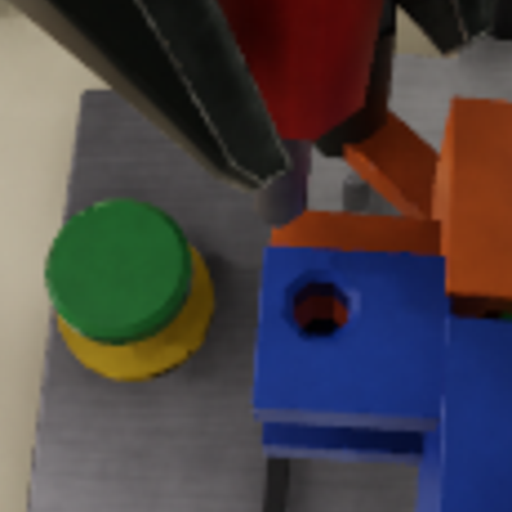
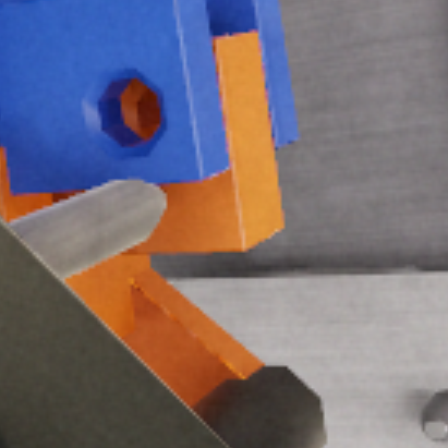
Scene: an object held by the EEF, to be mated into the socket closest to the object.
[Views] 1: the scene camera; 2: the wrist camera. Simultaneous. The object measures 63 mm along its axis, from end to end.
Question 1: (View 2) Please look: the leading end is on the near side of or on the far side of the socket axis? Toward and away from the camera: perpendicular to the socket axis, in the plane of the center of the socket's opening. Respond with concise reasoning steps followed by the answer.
View 2: leading end at (155, 198), socket at (124, 113)
View 1: leading end at (277, 219), socket at (320, 305)
Let g be the gap along the axis, d the offset away from view 2's camera, and s the offset downward in view 2
s ≈ 9.4 mm
In view 2 it looks -0.7 mm out along the axis: 0.46 g + 0.88 d - 0.07 s = -0.7
In view 1 it looks -5.4 mm across the axis (right is positive): 0.99 d - 0.15 s = -5.4
Solving: g = 7.6 mm, d = -4.0 mm
Final answer: near side

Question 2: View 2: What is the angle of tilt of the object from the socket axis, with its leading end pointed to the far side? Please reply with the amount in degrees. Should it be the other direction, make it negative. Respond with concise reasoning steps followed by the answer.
If it were straight, the object would be seen about 27° from end-on
It's seen about 32° from end-on
Its rear end leans 32 - 27 = 5° to the far side, so its leading end points to the near side
Final answer: -5

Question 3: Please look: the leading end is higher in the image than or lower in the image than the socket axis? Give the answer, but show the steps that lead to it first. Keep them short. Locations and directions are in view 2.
Leading end at (155, 198), socket at (124, 113)
Gap along the axis ≈ 7.5 mm
Pushed straight in, it lands at (186, 185)
Its miss has a component of 88.3 px toward the bottom of the picture
Scale that way ≈ 9.37 px/mm
Offset = 88.3 / 9.37 = 9.4 mm
Final answer: lower

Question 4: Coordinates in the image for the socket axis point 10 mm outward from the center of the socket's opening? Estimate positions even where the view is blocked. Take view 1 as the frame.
(320, 277)

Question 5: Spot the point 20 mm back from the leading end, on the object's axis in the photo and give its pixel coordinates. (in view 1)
(282, 141)

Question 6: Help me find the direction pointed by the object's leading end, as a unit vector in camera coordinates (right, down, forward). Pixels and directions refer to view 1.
[0.03, 0.22, 0.98]

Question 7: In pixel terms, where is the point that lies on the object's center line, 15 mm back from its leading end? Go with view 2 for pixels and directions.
(75, 233)

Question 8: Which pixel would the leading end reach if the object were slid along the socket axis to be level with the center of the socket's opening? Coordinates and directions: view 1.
(279, 243)
